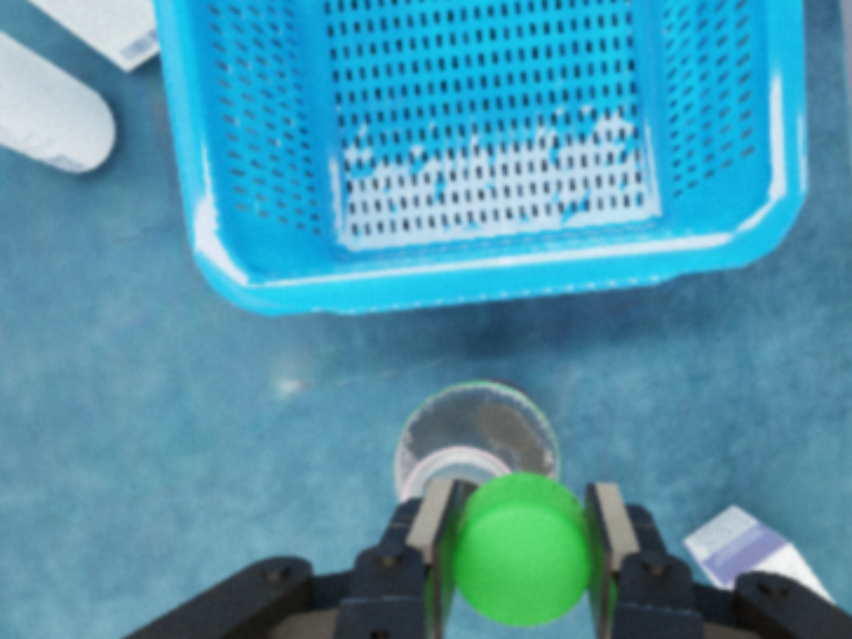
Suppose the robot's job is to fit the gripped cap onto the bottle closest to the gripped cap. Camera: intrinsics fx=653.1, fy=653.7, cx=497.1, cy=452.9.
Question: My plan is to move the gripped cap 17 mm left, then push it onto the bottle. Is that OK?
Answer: No. Tilt the gripped cap's rear end 11 degrees up in the image, pivoting on its leading end. Then make that move, and push it straight on.
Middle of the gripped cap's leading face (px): (522, 533)
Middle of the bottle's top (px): (456, 521)
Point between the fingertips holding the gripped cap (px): (523, 529)
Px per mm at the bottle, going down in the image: 3.9
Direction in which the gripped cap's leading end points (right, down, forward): [0.06, -0.33, 0.94]
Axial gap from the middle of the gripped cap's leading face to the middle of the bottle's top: 11 mm
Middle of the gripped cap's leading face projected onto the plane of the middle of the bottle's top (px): (522, 521)
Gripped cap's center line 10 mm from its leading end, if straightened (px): (523, 546)
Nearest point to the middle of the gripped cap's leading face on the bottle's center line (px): (451, 533)
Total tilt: 11 degrees
